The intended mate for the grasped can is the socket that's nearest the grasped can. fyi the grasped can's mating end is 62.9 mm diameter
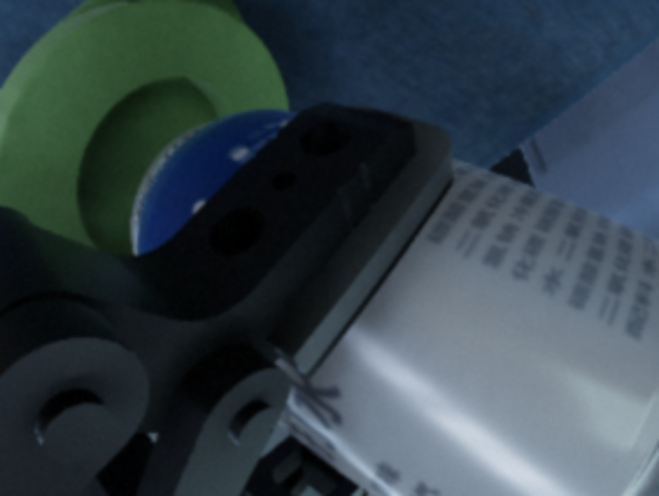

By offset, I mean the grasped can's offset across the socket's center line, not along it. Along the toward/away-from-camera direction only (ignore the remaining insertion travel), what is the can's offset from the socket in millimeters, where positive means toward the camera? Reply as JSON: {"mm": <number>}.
{"mm": 3.3}

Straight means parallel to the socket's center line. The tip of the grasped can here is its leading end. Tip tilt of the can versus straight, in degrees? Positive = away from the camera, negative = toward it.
+2°

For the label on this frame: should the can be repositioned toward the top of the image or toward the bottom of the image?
Top

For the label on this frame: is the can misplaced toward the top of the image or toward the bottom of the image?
Bottom
